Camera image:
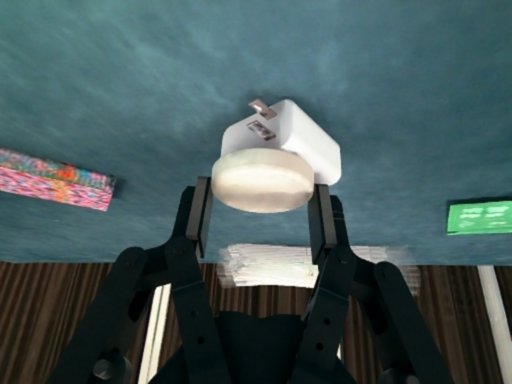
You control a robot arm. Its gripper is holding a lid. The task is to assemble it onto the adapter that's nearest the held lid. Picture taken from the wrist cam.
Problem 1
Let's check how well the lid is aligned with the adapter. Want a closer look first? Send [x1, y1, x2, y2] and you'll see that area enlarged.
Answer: [110, 20, 410, 320]
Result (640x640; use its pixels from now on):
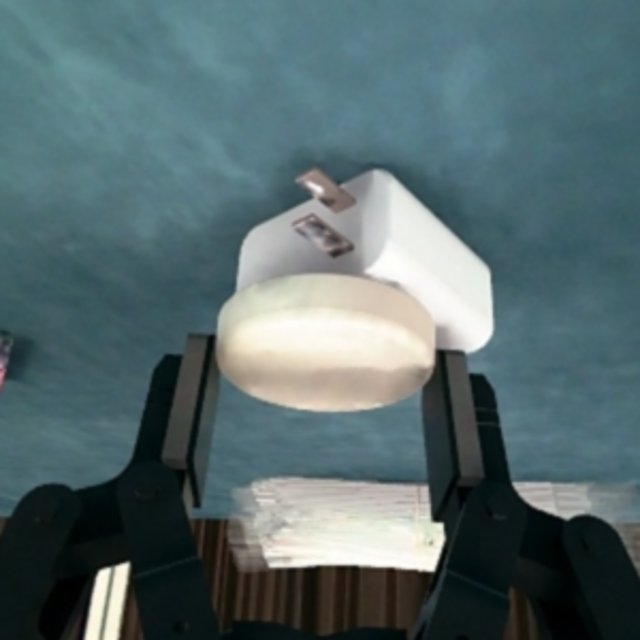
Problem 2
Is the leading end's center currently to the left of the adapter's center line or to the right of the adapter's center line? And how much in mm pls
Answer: Left, 10.2 mm
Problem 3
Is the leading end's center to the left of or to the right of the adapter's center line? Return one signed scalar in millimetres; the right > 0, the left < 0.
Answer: -10.2
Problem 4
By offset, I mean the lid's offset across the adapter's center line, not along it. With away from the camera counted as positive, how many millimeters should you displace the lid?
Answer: 6.1 mm
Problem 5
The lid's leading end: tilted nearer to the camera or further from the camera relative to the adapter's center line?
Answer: Further
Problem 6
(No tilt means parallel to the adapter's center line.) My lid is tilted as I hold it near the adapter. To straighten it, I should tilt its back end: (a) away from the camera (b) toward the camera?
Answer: a
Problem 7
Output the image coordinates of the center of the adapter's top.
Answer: [364, 336]
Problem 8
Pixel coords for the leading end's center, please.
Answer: [325, 331]
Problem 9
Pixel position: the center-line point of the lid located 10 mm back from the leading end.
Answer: [324, 366]
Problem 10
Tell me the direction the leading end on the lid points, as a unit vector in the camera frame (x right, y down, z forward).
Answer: [0.05, -0.90, 0.42]
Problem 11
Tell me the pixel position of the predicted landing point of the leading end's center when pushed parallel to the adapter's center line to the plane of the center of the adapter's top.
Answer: [326, 324]
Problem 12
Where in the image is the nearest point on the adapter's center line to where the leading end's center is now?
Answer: [364, 343]
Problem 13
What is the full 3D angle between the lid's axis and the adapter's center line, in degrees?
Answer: 2 deg
